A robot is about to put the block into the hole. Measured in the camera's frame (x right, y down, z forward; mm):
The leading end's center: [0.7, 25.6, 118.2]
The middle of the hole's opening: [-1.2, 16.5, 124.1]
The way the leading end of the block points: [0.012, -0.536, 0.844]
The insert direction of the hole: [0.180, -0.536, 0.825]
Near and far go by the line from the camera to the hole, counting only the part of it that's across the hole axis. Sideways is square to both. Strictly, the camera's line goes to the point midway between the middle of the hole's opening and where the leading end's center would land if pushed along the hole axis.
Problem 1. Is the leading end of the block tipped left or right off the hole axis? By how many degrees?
left, 9°
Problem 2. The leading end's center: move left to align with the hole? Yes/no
yes
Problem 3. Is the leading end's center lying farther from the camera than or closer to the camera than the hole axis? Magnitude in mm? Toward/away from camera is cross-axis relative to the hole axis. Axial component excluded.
farther, 3.6 mm
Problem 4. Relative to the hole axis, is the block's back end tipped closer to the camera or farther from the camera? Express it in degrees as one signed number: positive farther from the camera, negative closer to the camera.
-3
